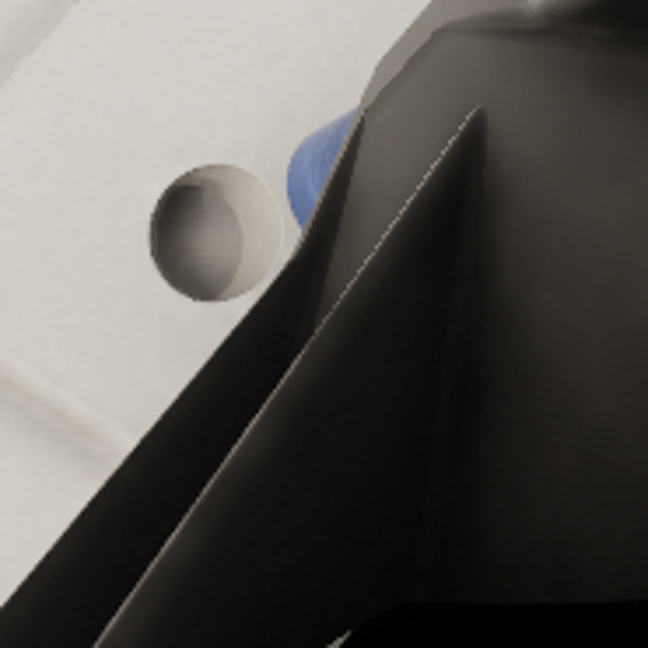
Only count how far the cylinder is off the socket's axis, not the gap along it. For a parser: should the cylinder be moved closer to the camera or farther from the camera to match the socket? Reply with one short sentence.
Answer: It should be moved closer to the camera.

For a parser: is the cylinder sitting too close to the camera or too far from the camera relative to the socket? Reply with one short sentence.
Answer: It is too far from the camera.

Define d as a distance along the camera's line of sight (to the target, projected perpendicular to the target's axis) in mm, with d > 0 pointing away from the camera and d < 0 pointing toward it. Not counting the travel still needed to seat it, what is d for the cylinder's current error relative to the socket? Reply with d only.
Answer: 11.4
